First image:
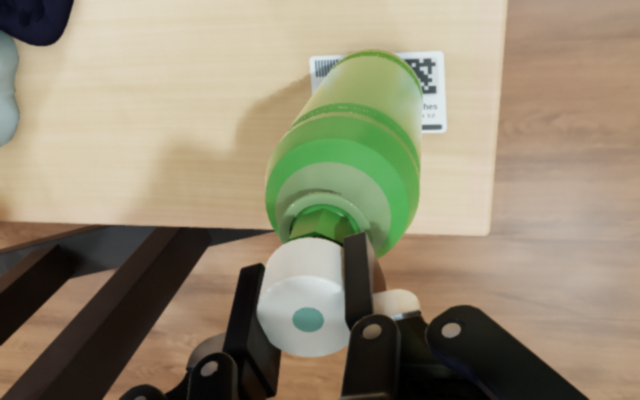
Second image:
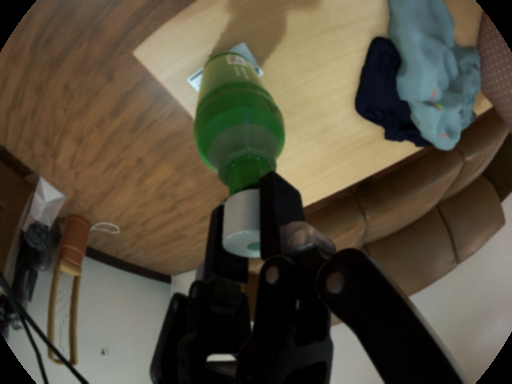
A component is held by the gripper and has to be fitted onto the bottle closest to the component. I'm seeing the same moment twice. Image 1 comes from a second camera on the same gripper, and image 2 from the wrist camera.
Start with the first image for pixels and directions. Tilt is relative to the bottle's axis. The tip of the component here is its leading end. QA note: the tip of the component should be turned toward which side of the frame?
Right
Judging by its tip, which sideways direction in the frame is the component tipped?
Left
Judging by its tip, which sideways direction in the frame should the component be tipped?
Right
